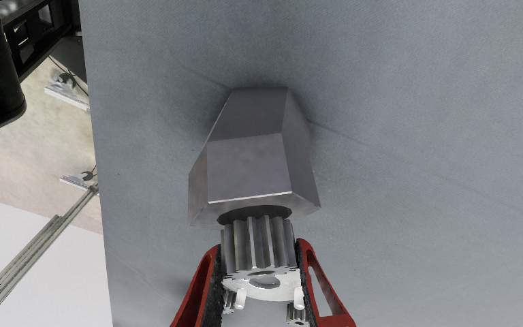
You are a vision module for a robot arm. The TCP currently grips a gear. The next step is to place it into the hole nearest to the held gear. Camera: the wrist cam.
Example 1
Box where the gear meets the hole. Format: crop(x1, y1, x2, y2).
crop(200, 180, 340, 320)
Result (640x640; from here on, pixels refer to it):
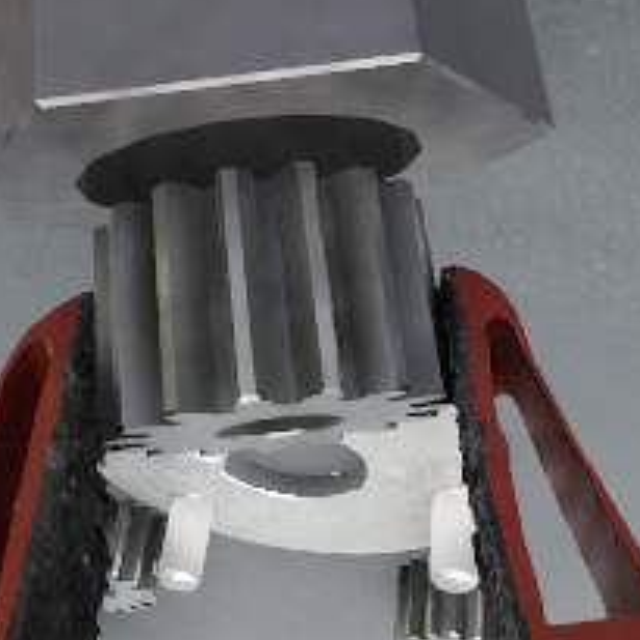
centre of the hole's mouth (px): (250,171)
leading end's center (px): (258,219)
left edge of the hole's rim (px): (77,191)
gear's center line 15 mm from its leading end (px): (270,337)
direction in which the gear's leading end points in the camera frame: [-0.11, -0.85, 0.52]
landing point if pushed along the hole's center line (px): (254,185)
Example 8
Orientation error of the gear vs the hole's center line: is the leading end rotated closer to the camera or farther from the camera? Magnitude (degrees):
3.8° farther
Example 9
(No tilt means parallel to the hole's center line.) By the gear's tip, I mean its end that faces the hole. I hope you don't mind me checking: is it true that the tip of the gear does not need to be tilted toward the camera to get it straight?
No
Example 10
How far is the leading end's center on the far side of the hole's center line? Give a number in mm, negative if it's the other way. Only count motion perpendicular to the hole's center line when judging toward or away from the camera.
6.8
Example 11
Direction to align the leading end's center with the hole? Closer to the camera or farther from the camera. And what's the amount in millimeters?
6.8 mm closer
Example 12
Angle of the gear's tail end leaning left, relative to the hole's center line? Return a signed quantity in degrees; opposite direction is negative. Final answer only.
0.3
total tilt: 3.8°
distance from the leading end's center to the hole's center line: 6.8 mm
